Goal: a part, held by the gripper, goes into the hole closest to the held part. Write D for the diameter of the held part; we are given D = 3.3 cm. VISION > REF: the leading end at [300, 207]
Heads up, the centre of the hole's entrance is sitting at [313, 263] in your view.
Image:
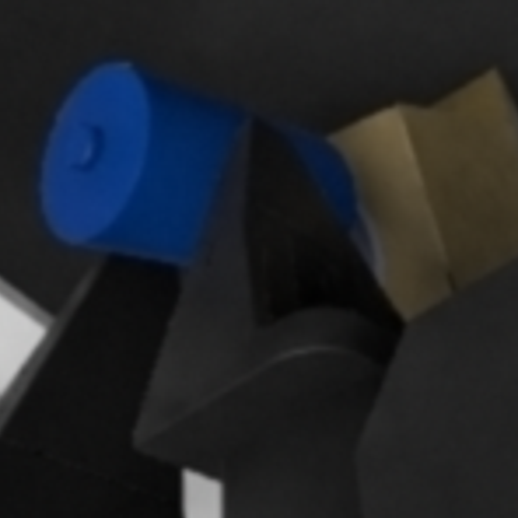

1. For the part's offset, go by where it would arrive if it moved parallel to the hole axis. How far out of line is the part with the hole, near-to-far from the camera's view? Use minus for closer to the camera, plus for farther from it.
-3.4 mm

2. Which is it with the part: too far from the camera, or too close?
Too close to the camera, 3.4 mm.

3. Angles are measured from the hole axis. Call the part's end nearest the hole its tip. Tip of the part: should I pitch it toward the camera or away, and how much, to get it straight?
Away, 2°

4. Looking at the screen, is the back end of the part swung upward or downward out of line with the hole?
upward

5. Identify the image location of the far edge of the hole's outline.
[258, 262]

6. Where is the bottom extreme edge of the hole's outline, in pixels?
[317, 346]

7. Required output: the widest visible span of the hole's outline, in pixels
162 px

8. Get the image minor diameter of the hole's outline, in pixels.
116 px

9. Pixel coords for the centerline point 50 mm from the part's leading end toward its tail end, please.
[126, 158]

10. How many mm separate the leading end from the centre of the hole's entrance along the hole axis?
8.2 mm

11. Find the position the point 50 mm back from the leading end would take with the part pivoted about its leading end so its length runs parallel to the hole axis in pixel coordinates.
[126, 204]

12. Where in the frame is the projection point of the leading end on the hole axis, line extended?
[290, 264]

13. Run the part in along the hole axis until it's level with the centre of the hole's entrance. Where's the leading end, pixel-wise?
[322, 207]

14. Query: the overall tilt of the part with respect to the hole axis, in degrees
10 degrees
